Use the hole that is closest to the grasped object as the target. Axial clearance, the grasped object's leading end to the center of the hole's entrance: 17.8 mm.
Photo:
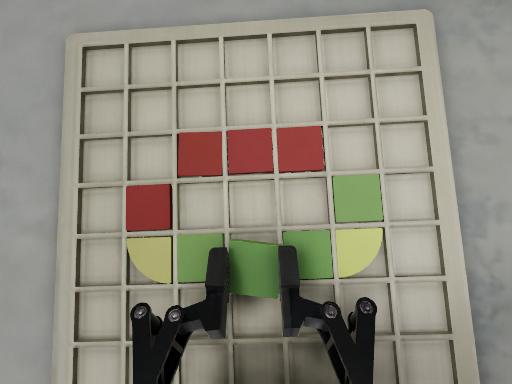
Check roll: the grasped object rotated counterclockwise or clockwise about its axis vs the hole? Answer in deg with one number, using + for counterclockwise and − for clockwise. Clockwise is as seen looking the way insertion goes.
-9.2
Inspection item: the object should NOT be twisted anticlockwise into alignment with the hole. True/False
False
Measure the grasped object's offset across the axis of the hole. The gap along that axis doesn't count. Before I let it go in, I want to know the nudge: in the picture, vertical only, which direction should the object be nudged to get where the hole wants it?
Up
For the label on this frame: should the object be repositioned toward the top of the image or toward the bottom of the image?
Top
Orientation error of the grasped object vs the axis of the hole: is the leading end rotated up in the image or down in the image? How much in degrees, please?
Hard to tell from this view: somewhere between 17.0 degrees up and 17.0 degrees down. A closer look or another angle would help.
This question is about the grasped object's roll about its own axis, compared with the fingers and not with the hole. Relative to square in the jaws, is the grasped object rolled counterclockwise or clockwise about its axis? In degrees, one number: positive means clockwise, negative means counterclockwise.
8.6
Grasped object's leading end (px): [254, 267]
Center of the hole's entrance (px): [254, 256]
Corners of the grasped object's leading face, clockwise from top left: [230, 238], [283, 244], [277, 295], [225, 289]
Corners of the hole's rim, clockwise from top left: [229, 233], [277, 231], [279, 280], [230, 282]
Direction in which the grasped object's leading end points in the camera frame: [0.03, -0.09, 1.00]
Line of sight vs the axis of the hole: 7.6 degrees
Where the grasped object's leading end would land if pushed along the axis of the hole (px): [255, 261]
